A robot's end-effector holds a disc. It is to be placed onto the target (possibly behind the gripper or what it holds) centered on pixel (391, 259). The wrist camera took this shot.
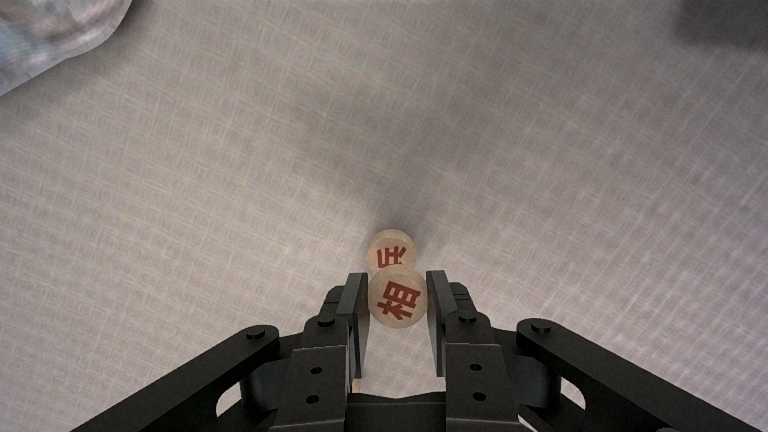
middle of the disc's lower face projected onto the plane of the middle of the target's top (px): (396, 259)
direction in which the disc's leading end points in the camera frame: [0.03, -0.22, 0.98]
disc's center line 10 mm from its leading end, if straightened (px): (398, 304)
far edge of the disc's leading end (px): (398, 317)
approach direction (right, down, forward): [0.01, -0.34, 0.94]
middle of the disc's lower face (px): (397, 290)
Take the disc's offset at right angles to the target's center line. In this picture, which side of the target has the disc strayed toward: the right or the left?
It has strayed toward the right.
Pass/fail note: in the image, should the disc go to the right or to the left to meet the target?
To the left
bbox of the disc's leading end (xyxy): [368, 263, 426, 317]
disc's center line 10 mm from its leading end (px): (397, 301)
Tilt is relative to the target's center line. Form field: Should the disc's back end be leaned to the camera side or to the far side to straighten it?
The back end should be leaned 7° to the far side.
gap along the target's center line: 28.7 mm
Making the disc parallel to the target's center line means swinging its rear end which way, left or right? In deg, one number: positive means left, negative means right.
-1
